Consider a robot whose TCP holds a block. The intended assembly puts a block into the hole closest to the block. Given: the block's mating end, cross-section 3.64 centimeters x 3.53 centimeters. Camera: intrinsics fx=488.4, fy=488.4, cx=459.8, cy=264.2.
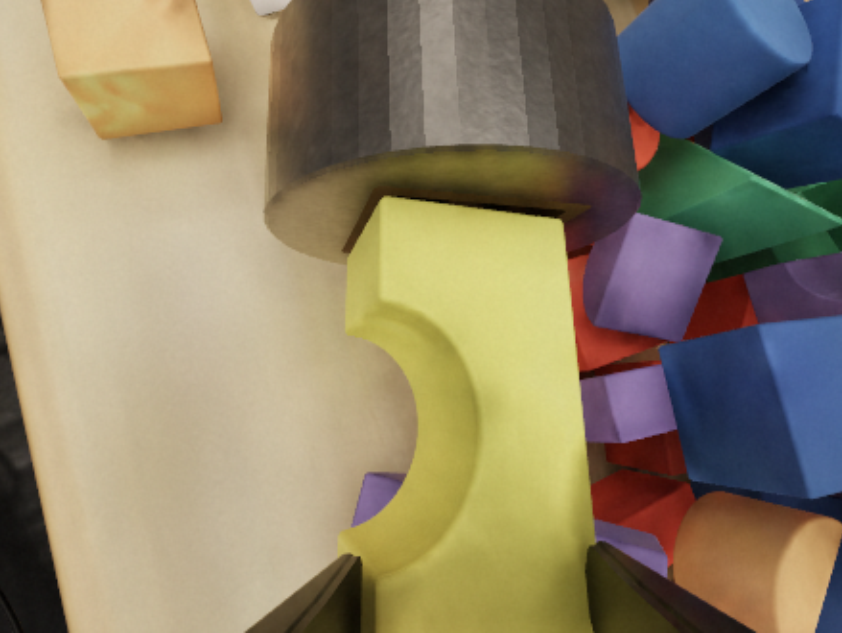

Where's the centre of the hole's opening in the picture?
(454, 231)

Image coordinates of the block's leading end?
(446, 238)

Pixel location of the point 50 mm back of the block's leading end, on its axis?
(454, 494)

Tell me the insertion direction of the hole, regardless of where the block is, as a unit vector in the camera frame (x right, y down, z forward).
[-0.06, -0.97, 0.24]

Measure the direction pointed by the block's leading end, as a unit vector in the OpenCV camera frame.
[-0.04, -0.95, 0.30]

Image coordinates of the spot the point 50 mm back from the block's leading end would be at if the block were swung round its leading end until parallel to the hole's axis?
(459, 491)

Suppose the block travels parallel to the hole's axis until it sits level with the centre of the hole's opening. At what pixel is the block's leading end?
(445, 223)

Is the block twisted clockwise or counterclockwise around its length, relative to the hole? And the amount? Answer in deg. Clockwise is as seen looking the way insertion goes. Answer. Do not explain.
Clockwise, 1°

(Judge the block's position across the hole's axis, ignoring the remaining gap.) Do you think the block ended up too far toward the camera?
Yes

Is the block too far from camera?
No

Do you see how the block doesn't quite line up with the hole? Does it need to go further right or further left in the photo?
It needs to go further right.

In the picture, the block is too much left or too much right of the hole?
Too much left

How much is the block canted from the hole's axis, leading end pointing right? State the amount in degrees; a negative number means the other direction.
1

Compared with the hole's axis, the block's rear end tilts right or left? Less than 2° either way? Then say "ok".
ok

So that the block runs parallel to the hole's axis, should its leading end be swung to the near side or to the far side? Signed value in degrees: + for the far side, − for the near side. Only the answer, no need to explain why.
-4

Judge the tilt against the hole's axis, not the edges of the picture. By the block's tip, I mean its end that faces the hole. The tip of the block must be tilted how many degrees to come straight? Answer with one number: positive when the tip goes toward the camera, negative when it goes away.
+4°

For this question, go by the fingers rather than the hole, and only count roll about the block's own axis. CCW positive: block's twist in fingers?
-22°

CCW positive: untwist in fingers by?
+22°

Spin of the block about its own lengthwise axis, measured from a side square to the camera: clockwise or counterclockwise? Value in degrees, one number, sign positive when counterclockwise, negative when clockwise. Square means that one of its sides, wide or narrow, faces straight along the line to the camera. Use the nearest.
-21

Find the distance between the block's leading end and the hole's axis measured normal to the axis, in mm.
6.5 mm
